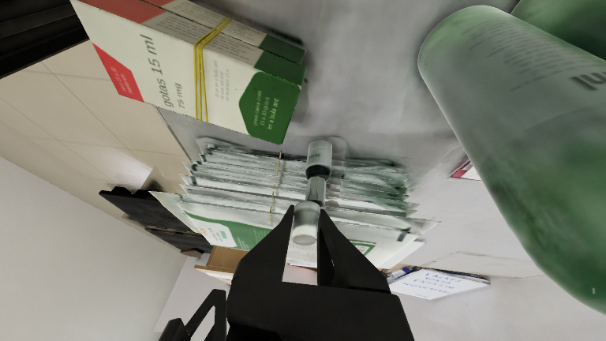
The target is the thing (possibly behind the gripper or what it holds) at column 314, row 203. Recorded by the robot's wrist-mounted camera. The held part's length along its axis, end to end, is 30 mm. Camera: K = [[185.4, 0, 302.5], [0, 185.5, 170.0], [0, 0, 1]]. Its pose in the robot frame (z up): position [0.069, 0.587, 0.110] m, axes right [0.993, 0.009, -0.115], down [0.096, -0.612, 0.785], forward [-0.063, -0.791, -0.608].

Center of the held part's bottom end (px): (307, 208)
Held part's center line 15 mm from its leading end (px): (305, 223)
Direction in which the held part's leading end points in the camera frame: [0.09, -0.66, 0.74]
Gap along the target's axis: 4.8 mm
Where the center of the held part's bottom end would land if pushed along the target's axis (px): (307, 202)
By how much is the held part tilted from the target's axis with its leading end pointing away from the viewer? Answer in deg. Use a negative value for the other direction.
10.3
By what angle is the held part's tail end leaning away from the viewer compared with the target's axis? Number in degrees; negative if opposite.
-10.3
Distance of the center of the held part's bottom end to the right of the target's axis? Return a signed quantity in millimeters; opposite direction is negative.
-6.1
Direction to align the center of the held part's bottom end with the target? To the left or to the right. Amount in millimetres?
6.1 mm right
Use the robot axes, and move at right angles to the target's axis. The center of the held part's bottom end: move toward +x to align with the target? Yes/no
Yes
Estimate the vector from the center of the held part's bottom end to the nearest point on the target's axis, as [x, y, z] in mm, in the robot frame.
[6.1, 0.2, 0.0]
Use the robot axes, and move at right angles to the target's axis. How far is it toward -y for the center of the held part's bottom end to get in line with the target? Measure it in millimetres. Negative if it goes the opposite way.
-0.2
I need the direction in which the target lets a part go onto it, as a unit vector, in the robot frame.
[0.00, 0.00, -1.00]
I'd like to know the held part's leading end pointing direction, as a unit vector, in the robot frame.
[-0.02, -0.18, -0.98]
